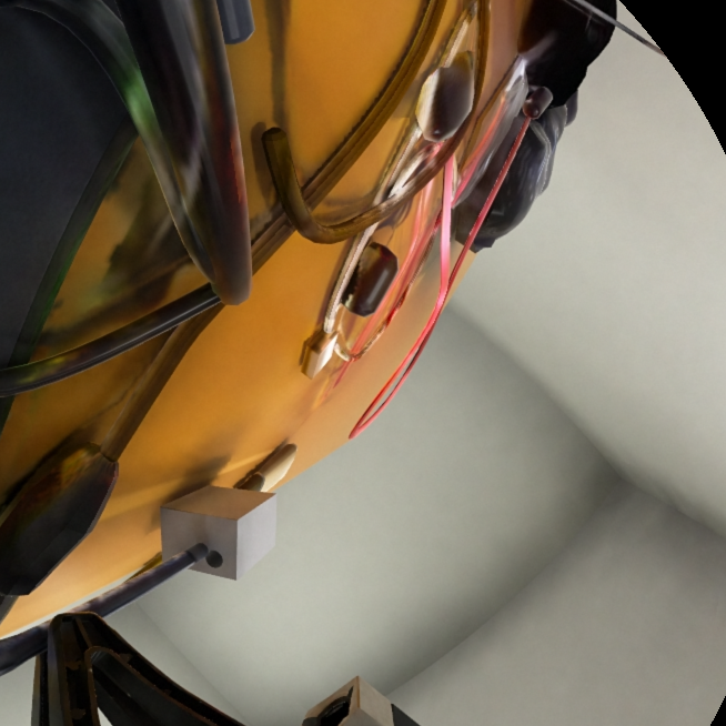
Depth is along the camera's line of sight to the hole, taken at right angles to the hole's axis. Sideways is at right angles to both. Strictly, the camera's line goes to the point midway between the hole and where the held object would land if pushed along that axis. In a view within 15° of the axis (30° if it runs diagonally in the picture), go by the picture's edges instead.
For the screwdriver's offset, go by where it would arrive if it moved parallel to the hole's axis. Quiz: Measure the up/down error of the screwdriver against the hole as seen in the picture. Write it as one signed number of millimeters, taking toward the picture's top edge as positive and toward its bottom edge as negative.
+6 mm
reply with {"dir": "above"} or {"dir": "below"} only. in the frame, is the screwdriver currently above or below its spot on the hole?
{"dir": "above"}
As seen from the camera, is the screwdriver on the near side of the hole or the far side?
far
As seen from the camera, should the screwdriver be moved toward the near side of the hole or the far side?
near
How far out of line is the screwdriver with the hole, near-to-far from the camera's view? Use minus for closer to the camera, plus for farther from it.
+1 mm
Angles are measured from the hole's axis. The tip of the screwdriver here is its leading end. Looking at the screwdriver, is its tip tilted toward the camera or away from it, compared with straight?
away
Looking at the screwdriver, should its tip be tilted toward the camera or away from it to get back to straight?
toward
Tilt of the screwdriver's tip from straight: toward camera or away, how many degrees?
Away, 7°
